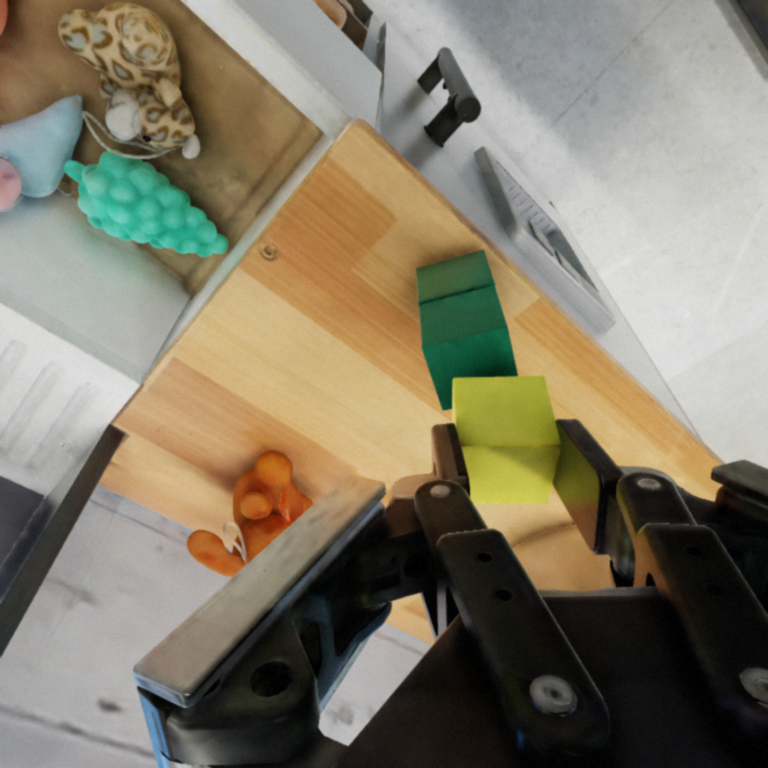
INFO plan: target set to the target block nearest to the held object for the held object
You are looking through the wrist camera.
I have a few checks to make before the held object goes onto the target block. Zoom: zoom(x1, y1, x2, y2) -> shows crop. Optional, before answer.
zoom(360, 260, 600, 500)
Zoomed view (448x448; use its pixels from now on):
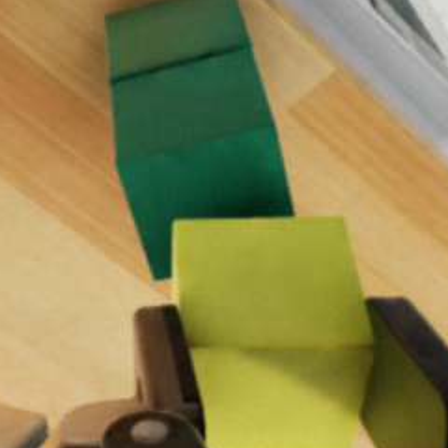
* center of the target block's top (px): (211, 209)
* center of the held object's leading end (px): (252, 274)
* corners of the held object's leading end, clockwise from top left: (173, 217), (344, 214), (324, 326), (170, 328)
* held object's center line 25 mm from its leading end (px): (268, 383)
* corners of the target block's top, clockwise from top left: (113, 166), (276, 124), (303, 249), (153, 284)
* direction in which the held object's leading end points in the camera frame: [0.04, -0.69, 0.73]
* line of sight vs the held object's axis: 46°

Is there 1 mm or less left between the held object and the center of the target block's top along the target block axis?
no
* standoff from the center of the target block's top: 9.4 mm
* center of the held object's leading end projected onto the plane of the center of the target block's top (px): (245, 242)
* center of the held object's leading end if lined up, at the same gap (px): (217, 241)
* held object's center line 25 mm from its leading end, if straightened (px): (274, 374)

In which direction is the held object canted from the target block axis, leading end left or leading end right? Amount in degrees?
right, 3°

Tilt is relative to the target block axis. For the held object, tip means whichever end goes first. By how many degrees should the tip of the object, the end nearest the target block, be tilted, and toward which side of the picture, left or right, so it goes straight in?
3° to the left

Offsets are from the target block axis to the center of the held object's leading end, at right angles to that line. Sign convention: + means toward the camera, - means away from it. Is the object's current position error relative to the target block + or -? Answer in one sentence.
The error is -.

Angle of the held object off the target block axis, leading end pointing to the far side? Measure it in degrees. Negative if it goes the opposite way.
-4

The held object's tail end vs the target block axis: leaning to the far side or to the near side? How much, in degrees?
far side, 4°

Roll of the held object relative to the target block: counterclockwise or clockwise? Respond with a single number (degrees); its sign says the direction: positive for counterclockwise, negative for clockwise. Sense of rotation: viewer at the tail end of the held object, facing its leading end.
-14

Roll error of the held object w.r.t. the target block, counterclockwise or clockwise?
clockwise

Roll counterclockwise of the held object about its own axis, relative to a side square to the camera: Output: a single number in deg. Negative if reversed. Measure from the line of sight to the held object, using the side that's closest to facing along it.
-10

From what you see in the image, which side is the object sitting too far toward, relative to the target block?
The right
